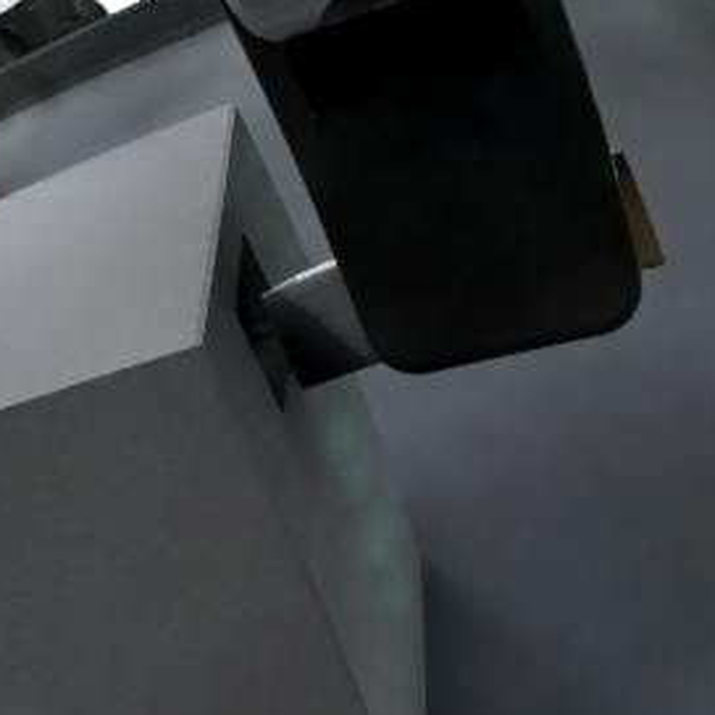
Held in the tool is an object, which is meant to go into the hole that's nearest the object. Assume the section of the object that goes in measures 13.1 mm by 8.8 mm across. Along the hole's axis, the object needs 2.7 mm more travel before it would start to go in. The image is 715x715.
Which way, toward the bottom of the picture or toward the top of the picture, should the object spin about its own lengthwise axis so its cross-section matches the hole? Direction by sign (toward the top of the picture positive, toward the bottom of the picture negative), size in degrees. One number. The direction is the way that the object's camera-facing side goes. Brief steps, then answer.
Across its leading end, its midline runs from (278, 284) to (318, 375)
Matched to the hole, that would run from (275, 291) to (321, 367)
So it's rolled about 23° toward the top of the picture
=> -23
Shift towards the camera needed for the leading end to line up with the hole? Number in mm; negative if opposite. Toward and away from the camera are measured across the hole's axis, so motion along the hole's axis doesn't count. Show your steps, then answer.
Leading end at (299, 330), hole at (263, 319)
Gap along the axis ≈ 2.7 mm
Pushed straight in, it lands at (271, 338)
Its miss has a component of 1.5 px further from the camera
Scale that way ≈ 2.44 px/mm
Offset = 1.5 / 2.44 = 0.6 mm
=> 0.6
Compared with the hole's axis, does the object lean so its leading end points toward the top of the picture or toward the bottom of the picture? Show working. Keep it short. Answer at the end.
Leading end at (299, 330)
30 mm back along its center line: (617, 211)
If it were straight, that would be at (624, 242)
The difference has a component of 32.3 px toward the top of the picture
At about 12.62 px/mm, that's 32.3 / 12.62 = 2.6 mm
Its rear end leans asin(2.6 / 30) = 5° that way, so its leading end points toward the bottom of the picture
=> Down
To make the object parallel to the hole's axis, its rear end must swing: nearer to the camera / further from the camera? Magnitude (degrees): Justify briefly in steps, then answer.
If it were straight, the object would be seen about 79° from end-on
It's seen about 74° from end-on
Its rear end leans 79 - 74 = 5° nearer to the camera, so its leading end points further from the camera
=> Further, 5°
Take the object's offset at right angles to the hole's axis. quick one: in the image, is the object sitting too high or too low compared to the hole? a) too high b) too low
b
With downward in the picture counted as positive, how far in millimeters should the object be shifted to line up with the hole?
-1.8 mm
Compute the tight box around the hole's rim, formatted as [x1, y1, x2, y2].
[234, 229, 287, 418]
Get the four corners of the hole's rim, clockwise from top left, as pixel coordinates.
(242, 229), (287, 325), (284, 418), (234, 312)
